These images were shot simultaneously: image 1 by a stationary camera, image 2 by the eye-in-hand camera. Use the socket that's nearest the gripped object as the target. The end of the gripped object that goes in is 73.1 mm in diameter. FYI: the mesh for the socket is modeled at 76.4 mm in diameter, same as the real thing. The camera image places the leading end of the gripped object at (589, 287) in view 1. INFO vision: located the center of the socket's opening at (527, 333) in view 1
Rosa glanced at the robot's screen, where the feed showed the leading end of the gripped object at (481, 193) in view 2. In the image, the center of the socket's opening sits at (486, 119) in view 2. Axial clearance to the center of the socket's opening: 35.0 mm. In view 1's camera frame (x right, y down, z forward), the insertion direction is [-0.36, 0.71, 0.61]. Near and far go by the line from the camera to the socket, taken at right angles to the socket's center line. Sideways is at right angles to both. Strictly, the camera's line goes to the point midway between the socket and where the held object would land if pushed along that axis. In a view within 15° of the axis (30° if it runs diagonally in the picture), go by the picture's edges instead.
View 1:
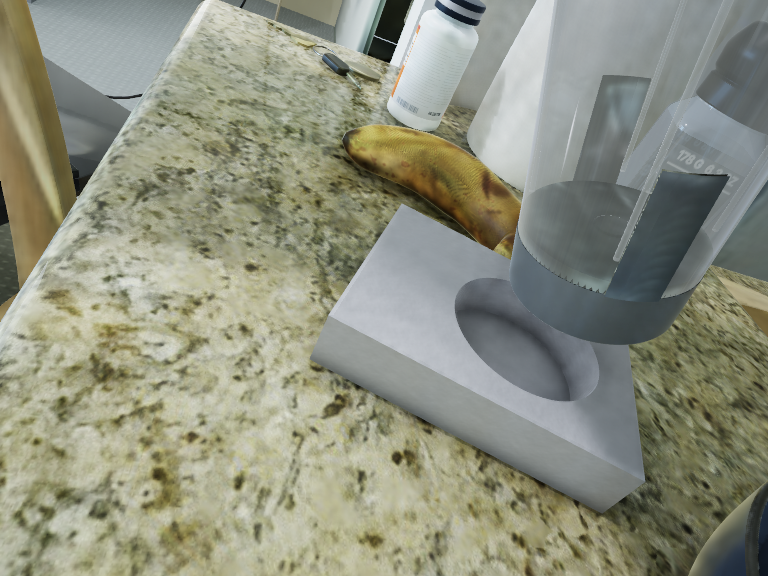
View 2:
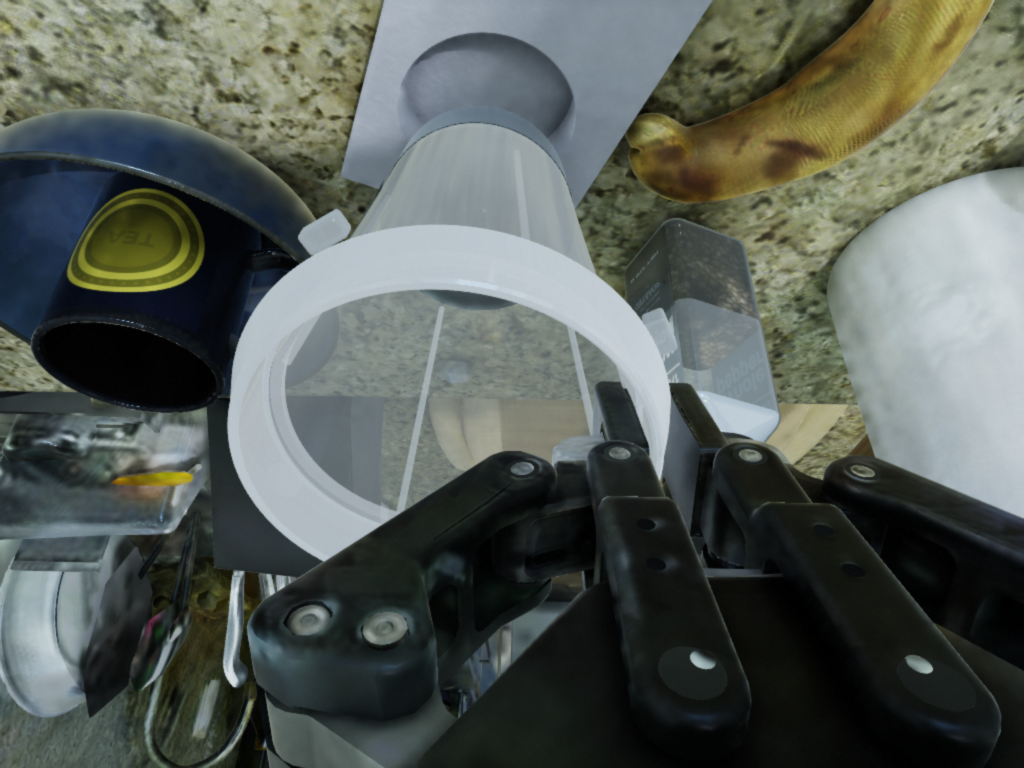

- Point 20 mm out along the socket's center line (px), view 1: (550, 304)
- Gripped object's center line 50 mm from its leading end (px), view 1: (628, 187)
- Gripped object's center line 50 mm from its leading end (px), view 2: (474, 248)
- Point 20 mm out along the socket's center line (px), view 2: (484, 149)
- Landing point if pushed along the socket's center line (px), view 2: (485, 139)
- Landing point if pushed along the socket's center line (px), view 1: (546, 339)
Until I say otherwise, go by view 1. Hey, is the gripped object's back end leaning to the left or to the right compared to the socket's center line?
Left
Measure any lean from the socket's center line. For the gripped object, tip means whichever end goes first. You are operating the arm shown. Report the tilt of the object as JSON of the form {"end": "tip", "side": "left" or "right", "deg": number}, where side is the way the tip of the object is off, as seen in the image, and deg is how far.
{"end": "tip", "side": "right", "deg": 15}
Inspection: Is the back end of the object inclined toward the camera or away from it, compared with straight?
The back end is inclined 12° toward the camera.
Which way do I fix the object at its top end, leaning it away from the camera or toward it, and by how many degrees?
Away from the camera, 12°
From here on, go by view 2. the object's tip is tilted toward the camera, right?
no
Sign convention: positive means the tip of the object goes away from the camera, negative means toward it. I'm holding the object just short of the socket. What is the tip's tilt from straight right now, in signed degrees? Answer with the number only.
19
